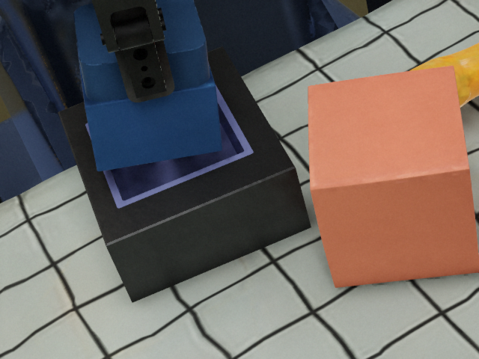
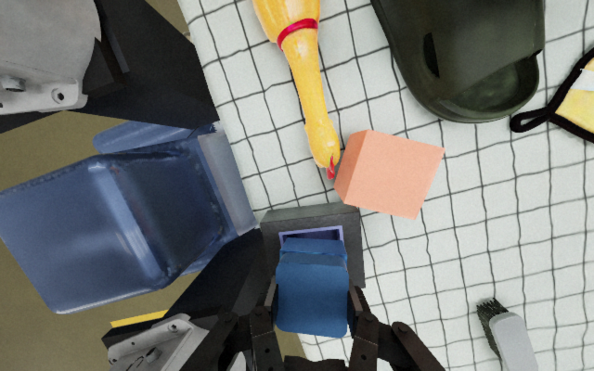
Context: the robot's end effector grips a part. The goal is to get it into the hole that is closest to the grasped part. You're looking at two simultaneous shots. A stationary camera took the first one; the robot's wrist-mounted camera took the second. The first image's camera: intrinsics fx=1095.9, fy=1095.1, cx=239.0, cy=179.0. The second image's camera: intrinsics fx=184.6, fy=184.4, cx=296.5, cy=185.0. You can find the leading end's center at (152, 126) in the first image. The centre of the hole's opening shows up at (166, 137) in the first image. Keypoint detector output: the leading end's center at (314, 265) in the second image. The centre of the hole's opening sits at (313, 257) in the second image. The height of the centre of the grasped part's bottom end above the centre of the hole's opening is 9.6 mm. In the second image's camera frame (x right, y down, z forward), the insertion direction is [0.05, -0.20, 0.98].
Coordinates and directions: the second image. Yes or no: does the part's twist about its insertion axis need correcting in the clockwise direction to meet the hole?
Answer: No
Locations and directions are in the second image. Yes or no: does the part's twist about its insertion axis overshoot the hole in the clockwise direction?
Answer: Yes
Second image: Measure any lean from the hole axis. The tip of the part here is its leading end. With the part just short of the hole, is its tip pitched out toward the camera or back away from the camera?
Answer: Back away from the camera
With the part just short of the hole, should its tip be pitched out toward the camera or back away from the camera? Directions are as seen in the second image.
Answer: Out toward the camera
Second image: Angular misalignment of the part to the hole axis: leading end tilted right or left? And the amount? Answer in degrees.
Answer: right, 4.2°
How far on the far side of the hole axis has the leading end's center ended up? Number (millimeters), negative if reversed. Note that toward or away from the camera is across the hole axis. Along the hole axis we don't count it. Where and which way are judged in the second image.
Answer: 4.2
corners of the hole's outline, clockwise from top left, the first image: (92, 125), (205, 80), (244, 151), (122, 201)
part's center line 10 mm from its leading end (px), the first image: (150, 110)
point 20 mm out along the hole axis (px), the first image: (155, 108)
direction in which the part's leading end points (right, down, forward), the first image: [0.07, 0.79, 0.61]
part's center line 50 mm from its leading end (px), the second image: (311, 293)
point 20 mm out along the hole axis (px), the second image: (314, 268)
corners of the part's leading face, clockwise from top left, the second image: (287, 237), (342, 240), (341, 295), (286, 290)
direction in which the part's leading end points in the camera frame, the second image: [0.14, -0.04, 0.99]
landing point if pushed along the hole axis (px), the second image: (313, 260)
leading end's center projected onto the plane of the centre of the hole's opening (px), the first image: (158, 140)
